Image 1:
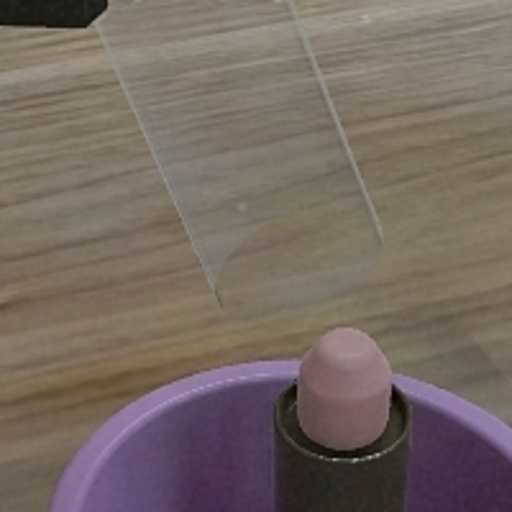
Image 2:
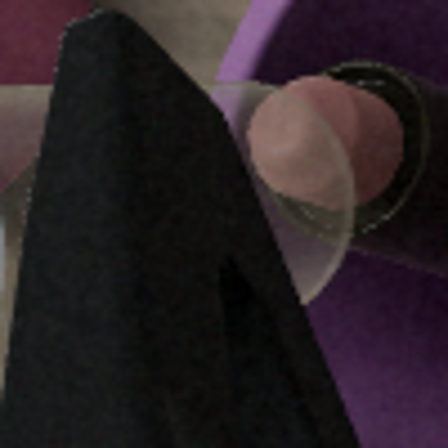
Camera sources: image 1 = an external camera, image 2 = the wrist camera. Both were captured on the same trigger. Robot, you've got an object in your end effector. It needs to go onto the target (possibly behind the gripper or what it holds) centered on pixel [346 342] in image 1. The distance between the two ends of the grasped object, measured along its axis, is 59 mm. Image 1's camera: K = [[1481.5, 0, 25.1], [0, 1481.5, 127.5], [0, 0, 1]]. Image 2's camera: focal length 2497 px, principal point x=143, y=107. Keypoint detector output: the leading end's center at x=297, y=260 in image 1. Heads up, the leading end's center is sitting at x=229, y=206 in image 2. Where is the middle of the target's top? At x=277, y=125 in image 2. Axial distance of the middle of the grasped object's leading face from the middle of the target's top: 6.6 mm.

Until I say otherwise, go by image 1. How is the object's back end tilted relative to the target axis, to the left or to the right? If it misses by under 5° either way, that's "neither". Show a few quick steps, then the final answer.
Leading end at x=297, y=260
30 mm back along its center line: x=198, y=30
If it were straight, that would be at x=303, y=16
The difference has a component of 104.7 px to the left
At about 10.03 px/mm, that's 104.7 / 10.03 = 10.4 mm
Its back end leans asin(10.4 / 30) = 20° that way, so its leading end points to the right
Answer: left
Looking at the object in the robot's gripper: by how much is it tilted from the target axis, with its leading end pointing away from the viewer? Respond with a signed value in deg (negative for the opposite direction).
0
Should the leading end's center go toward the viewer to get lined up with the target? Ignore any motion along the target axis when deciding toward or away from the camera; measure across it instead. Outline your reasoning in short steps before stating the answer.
Image 1: leading end at x=297, y=260, target at x=346, y=342
Image 2: leading end at x=229, y=206, target at x=277, y=125
Let g be the gap along the axis, d the offset away from image 1's camera, and s the offset to the right in image 1
s ≈ -5.6 mm
In image 1 it looks 8.5 mm out along the axis: 0.78 g + 0.63 d + 0.01 s = 8.5
In image 2 it looks 7.1 mm across the axis (down is positive): 0.94 d - 0.35 s = 7.1
Solving: g = 6.6 mm, d = 5.5 mm
Answer: yes
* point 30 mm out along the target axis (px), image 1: x=358, y=102
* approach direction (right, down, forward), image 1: [0.07, 0.86, 0.51]
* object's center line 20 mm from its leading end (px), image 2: x=132, y=218
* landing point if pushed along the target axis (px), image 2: x=277, y=221
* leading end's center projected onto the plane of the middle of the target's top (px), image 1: x=296, y=308
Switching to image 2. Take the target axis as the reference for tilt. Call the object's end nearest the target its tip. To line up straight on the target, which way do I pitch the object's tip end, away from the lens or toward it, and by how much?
Toward the lens, 19°
